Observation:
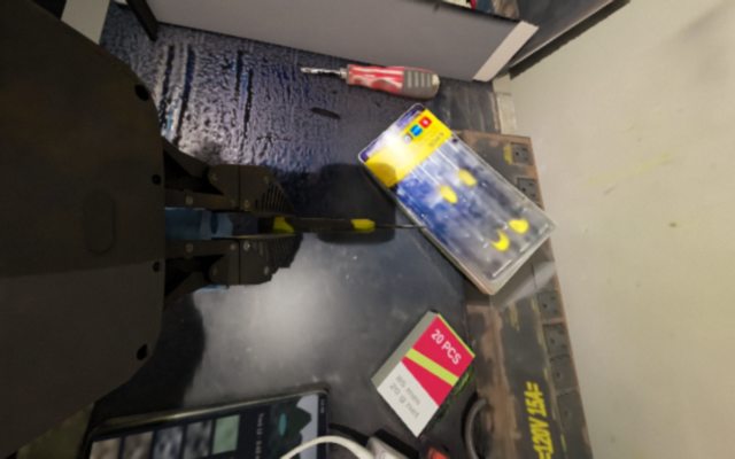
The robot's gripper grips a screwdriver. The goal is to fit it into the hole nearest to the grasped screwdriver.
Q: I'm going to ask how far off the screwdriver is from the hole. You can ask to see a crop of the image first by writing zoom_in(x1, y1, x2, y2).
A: zoom_in(180, 120, 350, 290)
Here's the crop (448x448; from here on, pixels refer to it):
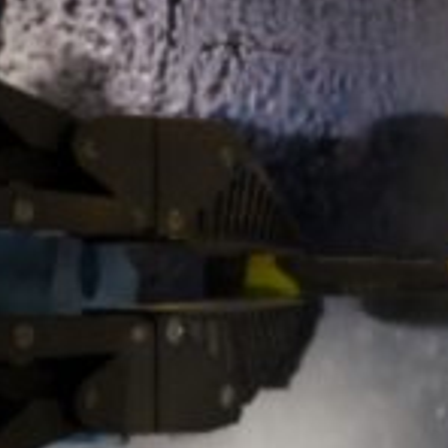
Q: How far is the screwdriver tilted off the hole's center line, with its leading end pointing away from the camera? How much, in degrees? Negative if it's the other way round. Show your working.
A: If it were straight, the screwdriver would be seen about 81° from end-on
It's seen about 74° from end-on
Its back end leans 81 - 74 = 7° nearer to the camera, so its leading end points further from the camera
Answer: 7
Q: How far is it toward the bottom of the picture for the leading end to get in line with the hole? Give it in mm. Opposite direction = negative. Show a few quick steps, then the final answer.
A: Leading end at (210, 277), hole at (89, 270)
Gap along the axis ≈ 32.2 mm
Pushed straight in, it lands at (93, 276)
Its miss has a component of 6.1 px toward the bottom of the picture
Scale that way ≈ 3.38 px/mm
Offset = 6.1 / 3.38 = 1.8 mm
Answer: -1.8
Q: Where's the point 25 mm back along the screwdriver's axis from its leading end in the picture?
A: (293, 278)
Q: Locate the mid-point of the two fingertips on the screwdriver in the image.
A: (263, 277)
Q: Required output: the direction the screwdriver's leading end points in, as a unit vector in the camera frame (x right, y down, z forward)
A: [-0.99, -0.01, -0.14]
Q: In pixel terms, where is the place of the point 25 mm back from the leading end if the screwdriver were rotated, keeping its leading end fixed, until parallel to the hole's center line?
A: (294, 277)
